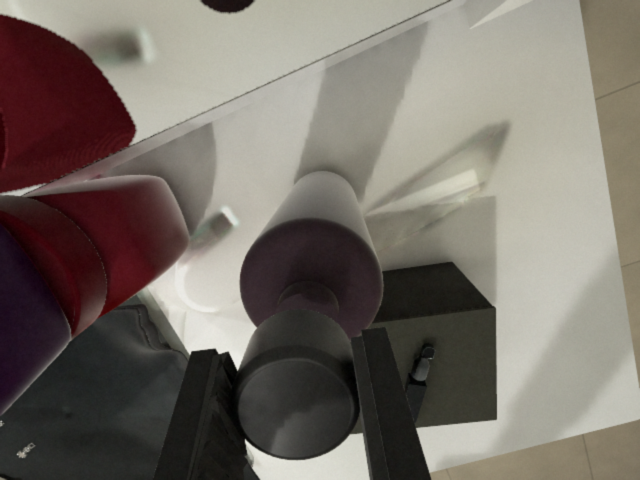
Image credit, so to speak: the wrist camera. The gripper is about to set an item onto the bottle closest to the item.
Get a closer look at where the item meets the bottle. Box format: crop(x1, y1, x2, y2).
crop(180, 250, 390, 460)
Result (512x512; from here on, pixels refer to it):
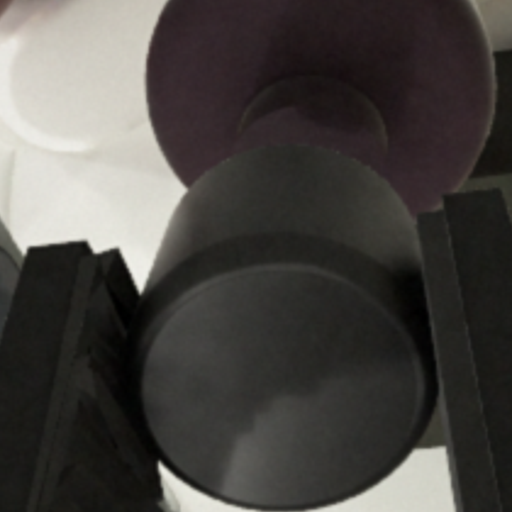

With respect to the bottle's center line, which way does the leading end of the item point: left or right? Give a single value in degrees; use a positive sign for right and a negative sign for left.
-2

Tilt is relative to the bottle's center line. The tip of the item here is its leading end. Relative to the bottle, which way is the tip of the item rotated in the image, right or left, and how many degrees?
Left, 2 degrees

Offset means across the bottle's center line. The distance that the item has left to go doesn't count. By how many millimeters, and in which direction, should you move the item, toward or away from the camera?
3 mm away from the camera

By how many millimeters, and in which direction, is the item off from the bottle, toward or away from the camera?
3 mm toward the camera

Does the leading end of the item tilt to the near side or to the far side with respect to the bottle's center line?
far side

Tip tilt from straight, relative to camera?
5° away from the camera.
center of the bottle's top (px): (307, 177)
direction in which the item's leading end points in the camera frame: [-0.01, -0.23, 0.97]
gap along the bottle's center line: 25 mm
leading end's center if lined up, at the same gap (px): (293, 281)
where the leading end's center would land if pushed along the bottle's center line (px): (306, 160)
